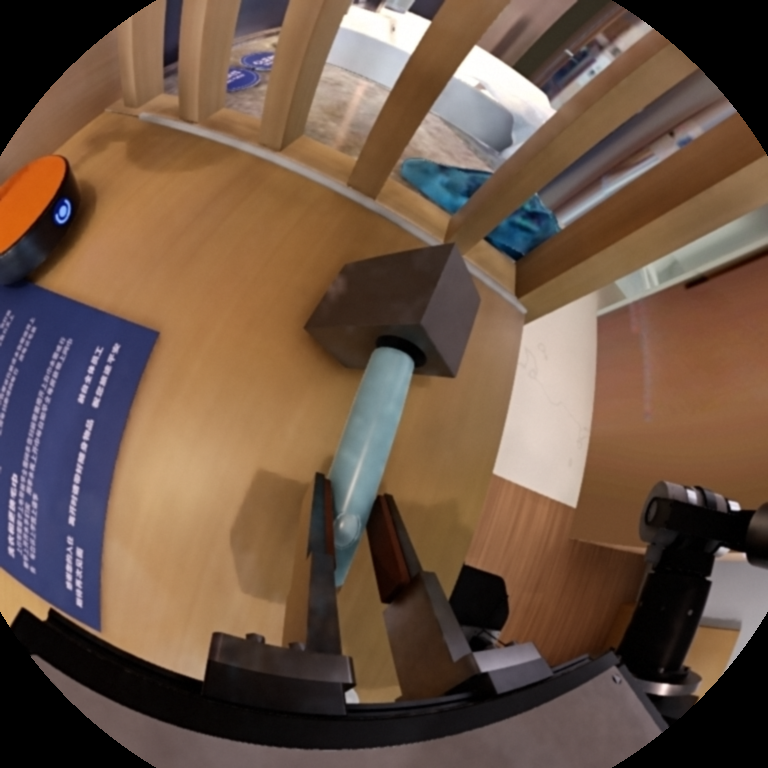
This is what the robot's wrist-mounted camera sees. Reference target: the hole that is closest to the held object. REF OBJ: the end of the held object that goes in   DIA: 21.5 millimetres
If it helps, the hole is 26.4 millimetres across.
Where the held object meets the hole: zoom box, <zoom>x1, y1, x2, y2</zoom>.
<zoom>270, 240, 530, 500</zoom>
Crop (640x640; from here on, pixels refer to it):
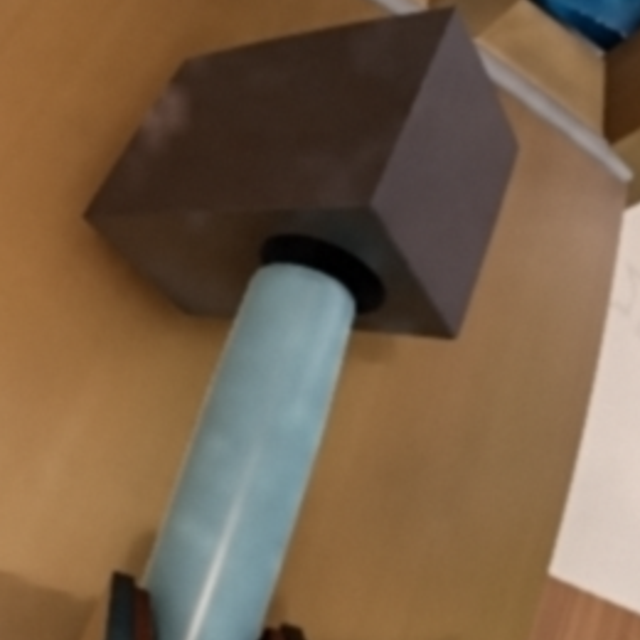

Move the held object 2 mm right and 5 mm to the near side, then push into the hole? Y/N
No. That move goes the wrong way. Tilt the held object's rear end 6° left and 7° to the near side, pivoting on its leading end. Move the held object 2 mm right and 5 mm to the far side. Then push it straight in.
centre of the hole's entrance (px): [321, 276]
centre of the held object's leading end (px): [307, 281]
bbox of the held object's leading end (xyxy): [259, 258, 355, 303]
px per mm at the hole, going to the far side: 2.3
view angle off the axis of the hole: 63°
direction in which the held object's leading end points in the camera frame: [0.30, -0.92, 0.24]
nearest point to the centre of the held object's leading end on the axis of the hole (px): [312, 297]
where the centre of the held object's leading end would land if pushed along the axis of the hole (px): [317, 260]
